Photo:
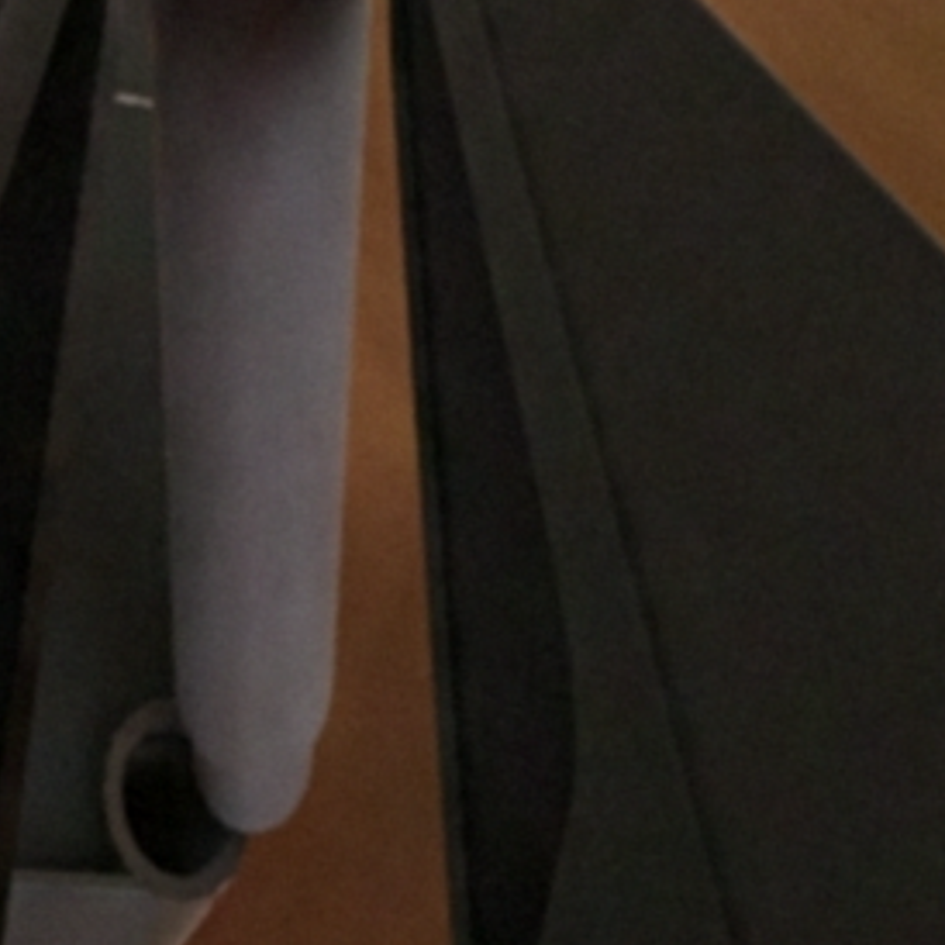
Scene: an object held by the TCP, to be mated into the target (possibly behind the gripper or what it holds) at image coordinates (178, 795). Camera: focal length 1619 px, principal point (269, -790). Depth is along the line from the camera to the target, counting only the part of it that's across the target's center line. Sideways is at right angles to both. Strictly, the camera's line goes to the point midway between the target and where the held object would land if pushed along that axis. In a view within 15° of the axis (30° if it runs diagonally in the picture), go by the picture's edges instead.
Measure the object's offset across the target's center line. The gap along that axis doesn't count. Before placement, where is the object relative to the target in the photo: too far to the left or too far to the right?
It's too far to the right.

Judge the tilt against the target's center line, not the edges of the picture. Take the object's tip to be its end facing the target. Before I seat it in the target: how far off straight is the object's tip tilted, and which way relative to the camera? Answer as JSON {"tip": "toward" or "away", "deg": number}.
{"tip": "away", "deg": 18.2}

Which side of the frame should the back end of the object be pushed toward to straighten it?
Right

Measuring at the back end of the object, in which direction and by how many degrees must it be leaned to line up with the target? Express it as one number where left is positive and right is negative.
-13.2°

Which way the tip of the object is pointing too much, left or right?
It points too much to the right.

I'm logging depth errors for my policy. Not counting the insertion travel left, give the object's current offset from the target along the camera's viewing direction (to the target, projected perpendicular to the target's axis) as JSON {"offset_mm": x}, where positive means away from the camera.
{"offset_mm": 5.9}

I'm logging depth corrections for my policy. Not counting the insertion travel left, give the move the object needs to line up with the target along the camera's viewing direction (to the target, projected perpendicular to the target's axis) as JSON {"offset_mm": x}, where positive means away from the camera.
{"offset_mm": -5.9}
